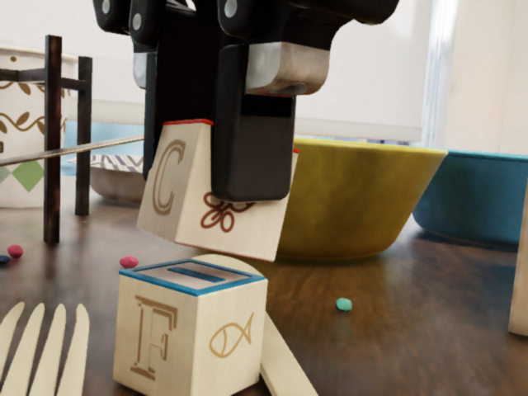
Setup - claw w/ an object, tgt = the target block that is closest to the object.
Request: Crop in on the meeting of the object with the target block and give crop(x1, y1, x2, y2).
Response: crop(90, 80, 370, 360)
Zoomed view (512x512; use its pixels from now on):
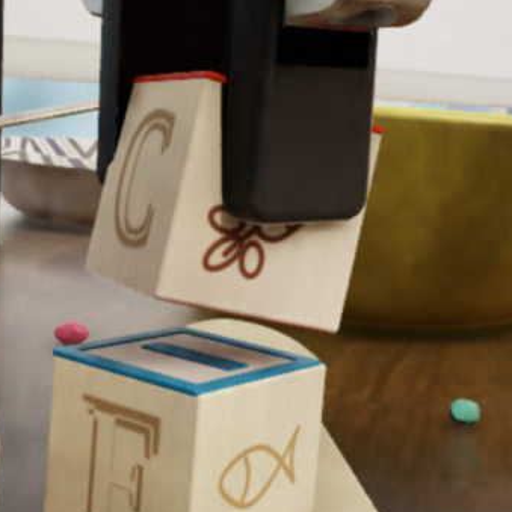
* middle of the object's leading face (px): (207, 301)
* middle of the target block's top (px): (191, 353)
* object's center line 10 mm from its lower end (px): (223, 235)
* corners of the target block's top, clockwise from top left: (49, 348), (182, 322), (327, 359), (203, 393)
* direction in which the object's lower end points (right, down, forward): [-0.23, 0.97, -0.03]
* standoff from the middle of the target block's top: 7.6 mm
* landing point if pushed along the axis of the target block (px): (203, 351)

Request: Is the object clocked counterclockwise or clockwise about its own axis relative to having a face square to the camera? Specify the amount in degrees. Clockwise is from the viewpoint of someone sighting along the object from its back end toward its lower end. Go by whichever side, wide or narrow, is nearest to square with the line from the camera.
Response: counterclockwise, 27°

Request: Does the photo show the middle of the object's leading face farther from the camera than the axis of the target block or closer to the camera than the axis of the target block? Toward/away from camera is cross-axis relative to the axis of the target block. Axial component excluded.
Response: farther

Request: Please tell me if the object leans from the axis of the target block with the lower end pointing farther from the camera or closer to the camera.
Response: closer

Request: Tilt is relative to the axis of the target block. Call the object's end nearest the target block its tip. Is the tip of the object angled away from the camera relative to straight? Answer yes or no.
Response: no

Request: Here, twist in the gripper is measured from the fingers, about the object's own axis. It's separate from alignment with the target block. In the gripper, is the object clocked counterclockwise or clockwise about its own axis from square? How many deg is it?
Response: clockwise, 11°

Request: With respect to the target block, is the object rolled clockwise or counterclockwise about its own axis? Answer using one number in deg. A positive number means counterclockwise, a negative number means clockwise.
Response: -24

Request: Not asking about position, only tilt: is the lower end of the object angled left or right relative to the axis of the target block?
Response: left

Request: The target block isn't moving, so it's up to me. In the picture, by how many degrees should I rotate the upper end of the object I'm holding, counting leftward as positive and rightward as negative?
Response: 10°

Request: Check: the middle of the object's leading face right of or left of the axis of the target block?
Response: right
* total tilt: 12°
